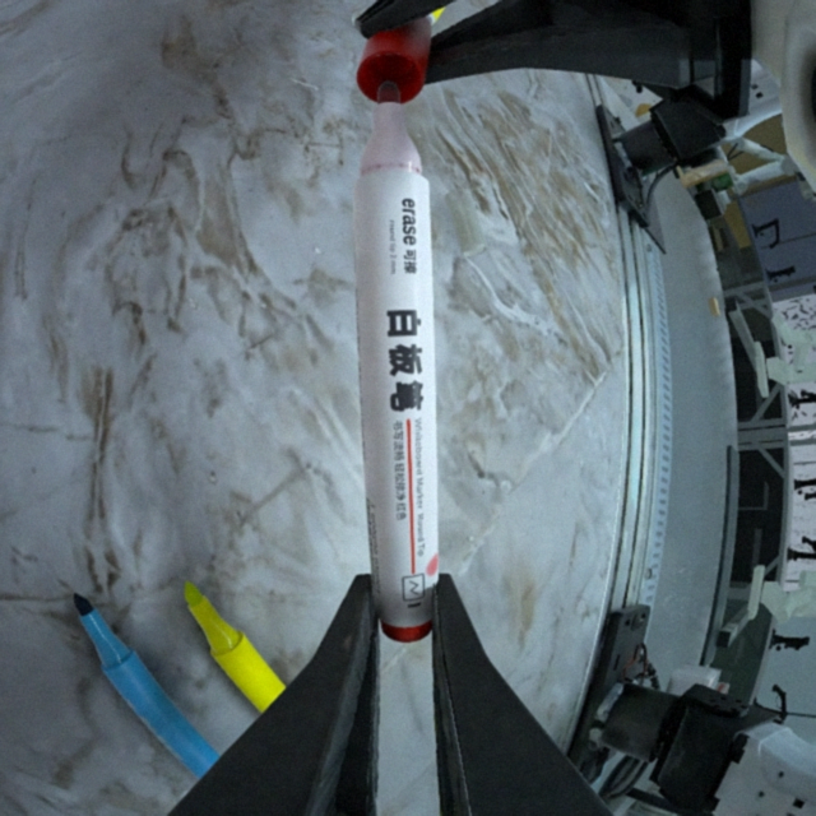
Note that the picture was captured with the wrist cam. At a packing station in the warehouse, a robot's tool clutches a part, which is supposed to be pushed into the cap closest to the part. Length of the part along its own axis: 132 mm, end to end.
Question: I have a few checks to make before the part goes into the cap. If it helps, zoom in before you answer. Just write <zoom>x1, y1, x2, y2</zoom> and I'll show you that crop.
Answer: <zoom>330, 0, 490, 160</zoom>
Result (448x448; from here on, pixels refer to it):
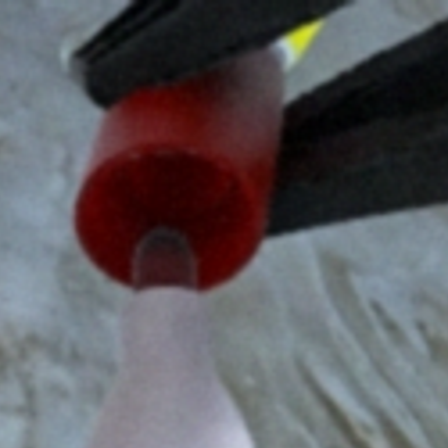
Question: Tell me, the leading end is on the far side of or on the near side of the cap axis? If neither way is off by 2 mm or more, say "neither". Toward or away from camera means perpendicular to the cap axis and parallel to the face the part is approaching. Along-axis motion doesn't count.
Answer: neither
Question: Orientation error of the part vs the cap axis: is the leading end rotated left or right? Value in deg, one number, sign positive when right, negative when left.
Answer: -10.3
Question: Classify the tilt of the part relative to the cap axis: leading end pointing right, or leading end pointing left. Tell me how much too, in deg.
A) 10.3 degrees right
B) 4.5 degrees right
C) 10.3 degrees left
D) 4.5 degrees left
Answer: C
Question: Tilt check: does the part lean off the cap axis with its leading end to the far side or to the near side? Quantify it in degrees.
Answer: Near side, 27.2 degrees
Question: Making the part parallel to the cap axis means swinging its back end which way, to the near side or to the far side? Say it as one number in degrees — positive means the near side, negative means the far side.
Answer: 27.2
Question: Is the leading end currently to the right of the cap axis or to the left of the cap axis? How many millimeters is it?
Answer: Left, 0.2 mm
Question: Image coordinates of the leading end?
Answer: (163, 231)
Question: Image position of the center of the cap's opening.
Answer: (168, 222)
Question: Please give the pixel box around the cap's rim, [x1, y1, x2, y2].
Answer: [86, 153, 252, 287]
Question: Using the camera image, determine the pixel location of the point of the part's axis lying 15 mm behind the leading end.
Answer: (166, 383)
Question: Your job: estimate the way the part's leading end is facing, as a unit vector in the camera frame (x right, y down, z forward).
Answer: [-0.03, -0.98, -0.20]
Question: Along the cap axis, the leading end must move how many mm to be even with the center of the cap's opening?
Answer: 2.8 mm
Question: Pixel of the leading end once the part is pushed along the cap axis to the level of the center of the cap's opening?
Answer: (166, 217)
